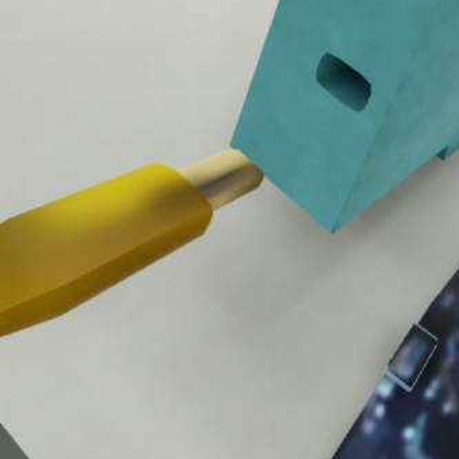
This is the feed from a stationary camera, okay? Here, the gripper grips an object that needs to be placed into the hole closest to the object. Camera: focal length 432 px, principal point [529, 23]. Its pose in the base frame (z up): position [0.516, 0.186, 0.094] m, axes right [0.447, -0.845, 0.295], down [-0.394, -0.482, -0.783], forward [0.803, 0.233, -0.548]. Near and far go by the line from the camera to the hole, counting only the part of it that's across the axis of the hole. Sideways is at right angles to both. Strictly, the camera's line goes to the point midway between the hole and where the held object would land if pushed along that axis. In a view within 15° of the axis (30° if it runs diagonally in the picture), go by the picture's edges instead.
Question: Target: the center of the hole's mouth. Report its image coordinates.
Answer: [343, 82]
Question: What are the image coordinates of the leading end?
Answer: [248, 165]
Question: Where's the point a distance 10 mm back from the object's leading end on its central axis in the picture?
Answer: [153, 210]
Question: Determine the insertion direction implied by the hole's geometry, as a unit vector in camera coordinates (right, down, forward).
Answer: [0.33, -0.13, 0.94]
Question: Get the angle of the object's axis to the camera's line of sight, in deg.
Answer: 58
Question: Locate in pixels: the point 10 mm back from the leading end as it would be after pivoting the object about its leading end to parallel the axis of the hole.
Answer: [154, 208]
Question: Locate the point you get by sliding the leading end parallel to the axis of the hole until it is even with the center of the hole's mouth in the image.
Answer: [373, 107]
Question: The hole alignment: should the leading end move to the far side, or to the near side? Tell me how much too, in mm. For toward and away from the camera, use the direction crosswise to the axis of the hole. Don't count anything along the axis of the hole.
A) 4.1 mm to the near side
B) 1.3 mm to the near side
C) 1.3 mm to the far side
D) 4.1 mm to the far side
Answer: D
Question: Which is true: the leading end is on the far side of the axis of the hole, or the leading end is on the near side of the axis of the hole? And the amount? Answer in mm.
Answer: 4.1 mm to the near side
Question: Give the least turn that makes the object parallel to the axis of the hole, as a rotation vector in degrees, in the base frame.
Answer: [0, 1, 0]
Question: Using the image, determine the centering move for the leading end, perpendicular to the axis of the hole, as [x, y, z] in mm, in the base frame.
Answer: [0.2, 7.2, 0.7]
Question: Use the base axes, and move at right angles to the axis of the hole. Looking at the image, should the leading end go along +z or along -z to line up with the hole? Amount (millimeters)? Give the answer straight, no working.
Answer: 0.7 mm +z
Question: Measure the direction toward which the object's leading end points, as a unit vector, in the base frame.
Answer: [0.96, -0.01, -0.29]
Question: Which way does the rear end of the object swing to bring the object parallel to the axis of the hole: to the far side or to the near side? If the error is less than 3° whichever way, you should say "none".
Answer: none
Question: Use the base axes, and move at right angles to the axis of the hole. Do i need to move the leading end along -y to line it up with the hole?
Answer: No
